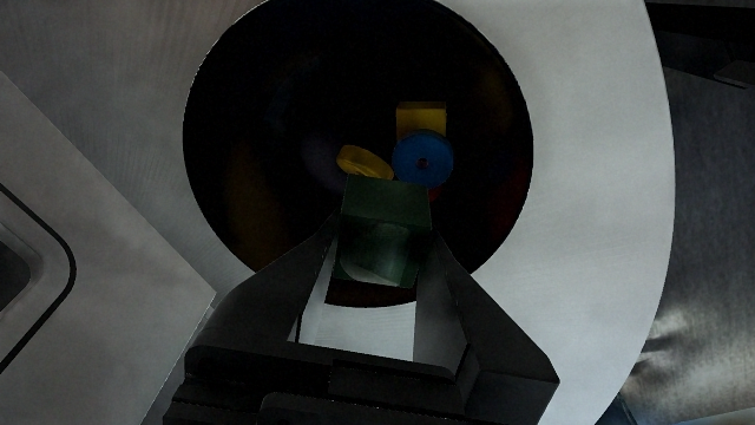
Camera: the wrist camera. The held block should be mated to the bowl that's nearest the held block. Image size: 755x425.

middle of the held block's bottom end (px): (381, 210)
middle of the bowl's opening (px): (356, 181)
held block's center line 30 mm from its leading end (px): (379, 254)
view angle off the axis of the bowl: 26°
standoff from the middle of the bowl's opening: 11 mm
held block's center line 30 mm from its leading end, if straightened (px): (379, 246)
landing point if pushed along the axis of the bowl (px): (382, 200)
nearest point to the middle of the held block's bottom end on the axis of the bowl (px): (354, 191)

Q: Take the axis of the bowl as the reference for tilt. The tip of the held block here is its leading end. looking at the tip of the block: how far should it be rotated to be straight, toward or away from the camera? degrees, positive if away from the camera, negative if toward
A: +7°

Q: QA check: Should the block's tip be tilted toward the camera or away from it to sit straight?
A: The tip should be tilted 7° away from the camera.

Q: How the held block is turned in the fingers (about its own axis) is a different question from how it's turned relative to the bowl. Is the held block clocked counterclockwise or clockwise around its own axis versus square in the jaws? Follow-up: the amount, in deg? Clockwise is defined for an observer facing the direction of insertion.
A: counterclockwise, 1°

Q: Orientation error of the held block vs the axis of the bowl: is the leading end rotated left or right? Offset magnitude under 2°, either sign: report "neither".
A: neither

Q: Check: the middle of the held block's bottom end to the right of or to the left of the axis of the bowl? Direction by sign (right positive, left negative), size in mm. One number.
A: 14

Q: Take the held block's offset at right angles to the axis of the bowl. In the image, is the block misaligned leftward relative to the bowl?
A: No

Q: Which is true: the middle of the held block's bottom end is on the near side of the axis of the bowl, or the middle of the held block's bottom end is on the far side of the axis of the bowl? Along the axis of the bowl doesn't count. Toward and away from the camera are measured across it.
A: far side

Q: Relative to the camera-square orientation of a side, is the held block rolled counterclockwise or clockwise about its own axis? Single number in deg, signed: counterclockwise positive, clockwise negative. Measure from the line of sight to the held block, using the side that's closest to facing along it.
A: -7
